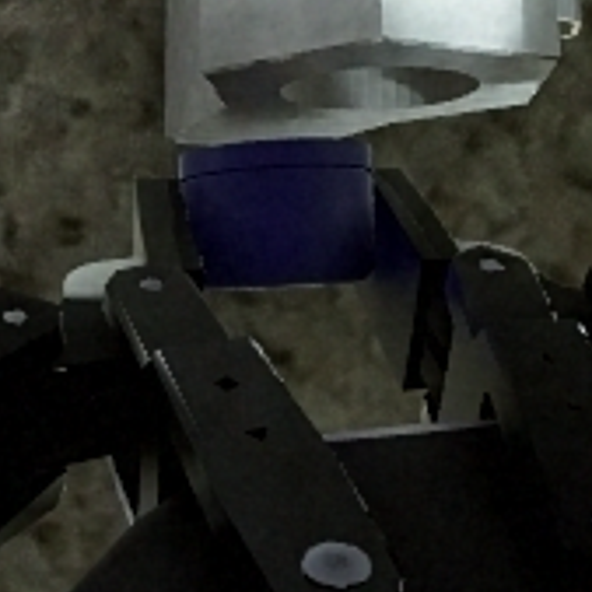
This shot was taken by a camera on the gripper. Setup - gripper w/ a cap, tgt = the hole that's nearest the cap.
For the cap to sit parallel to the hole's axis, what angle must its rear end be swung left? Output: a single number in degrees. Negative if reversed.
3
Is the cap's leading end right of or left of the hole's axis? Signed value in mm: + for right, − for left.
-17.8
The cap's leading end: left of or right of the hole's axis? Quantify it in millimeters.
17.8 mm left
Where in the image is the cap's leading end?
[274, 153]
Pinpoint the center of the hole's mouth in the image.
[380, 90]
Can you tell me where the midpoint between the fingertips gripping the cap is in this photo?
[266, 219]
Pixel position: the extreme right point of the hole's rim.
[479, 87]
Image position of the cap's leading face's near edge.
[268, 139]
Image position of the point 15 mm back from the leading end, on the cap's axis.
[278, 245]
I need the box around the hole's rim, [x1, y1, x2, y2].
[280, 66, 480, 110]
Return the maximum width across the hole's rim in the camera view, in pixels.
200
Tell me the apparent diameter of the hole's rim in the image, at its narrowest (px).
43
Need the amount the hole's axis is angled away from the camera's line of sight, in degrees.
78
